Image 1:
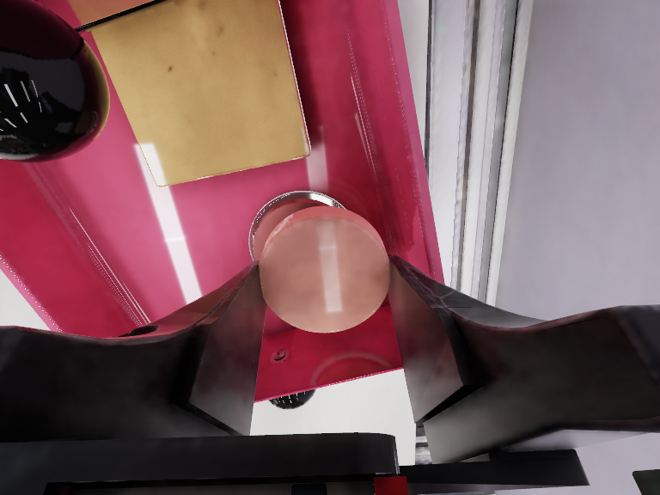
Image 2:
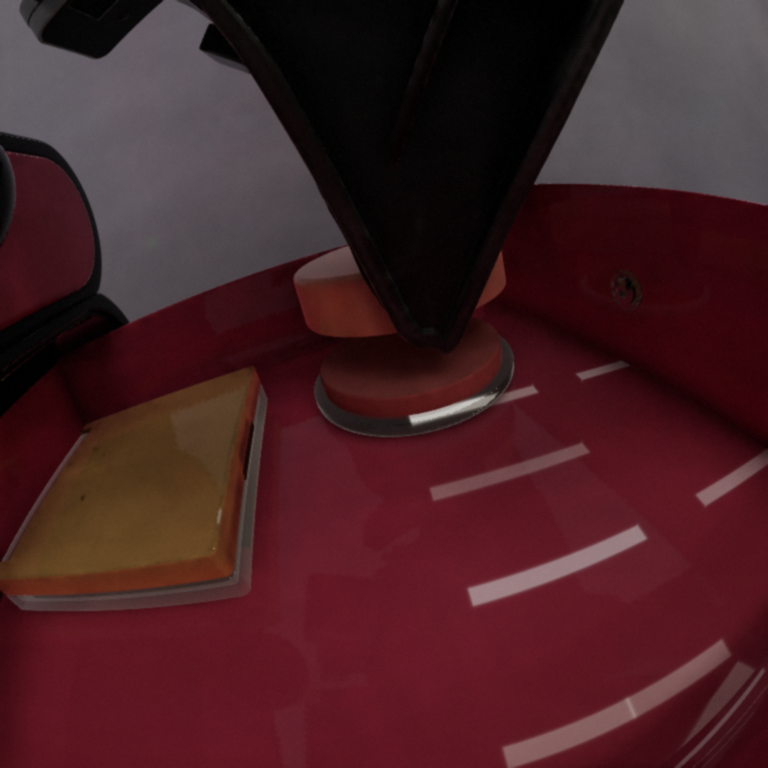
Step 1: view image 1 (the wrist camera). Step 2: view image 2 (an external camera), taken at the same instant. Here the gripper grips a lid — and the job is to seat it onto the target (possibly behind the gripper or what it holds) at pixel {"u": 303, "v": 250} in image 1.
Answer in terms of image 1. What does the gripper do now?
Move the lid 10 mm to the left. Then slide it straight on.
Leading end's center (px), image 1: [324, 265]
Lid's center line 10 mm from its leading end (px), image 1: [324, 276]
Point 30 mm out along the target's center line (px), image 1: [300, 282]
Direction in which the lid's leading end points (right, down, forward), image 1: [-0.02, -0.40, 0.91]
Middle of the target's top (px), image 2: [407, 345]
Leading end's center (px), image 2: [404, 293]
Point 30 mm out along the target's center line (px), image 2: [382, 233]
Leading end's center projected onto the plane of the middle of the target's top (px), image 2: [412, 330]
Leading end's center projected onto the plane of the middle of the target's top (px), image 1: [324, 254]

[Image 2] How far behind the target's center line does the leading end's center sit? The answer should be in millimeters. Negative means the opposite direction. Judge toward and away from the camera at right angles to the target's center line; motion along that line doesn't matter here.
10

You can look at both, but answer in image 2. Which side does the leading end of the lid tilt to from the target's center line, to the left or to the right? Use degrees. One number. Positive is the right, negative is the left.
1
